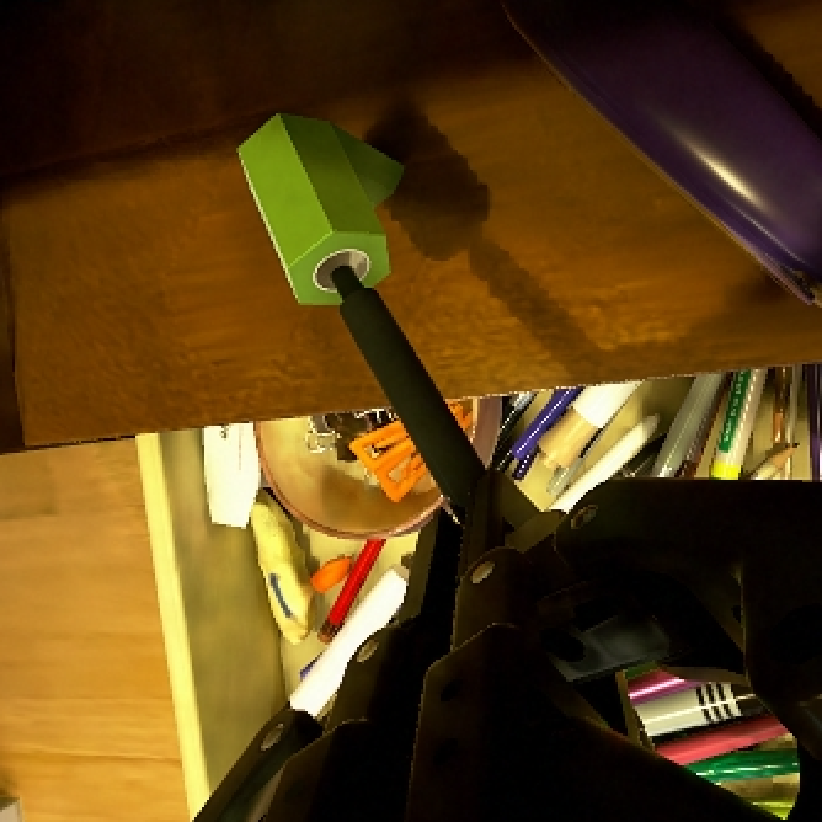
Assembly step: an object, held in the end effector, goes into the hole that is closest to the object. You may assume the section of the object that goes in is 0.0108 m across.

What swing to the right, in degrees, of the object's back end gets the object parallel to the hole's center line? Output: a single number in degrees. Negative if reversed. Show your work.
Leading end at [341, 273]
50 mm back along its center line: [438, 437]
If it were straight, that would be at [420, 445]
The difference has a component of 20.2 px to the right
At about 4.67 px/mm, that's 20.2 / 4.67 = 4.3 mm
Its back end leans asin(4.3 / 50) = 5° that way, so its leading end points to the left
Final answer: -5
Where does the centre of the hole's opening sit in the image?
[341, 270]
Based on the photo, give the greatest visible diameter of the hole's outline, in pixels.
54
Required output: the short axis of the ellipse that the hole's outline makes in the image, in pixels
34
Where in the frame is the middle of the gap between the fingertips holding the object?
[492, 530]
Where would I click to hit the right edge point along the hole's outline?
[366, 260]
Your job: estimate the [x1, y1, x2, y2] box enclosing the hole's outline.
[315, 251, 367, 289]
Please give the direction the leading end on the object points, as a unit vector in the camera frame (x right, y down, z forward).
[-0.48, -0.78, 0.39]
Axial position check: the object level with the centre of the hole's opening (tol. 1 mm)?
yes
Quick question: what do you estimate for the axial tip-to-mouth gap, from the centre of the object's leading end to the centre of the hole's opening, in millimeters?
0.5
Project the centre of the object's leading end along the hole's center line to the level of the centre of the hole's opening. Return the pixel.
[340, 271]
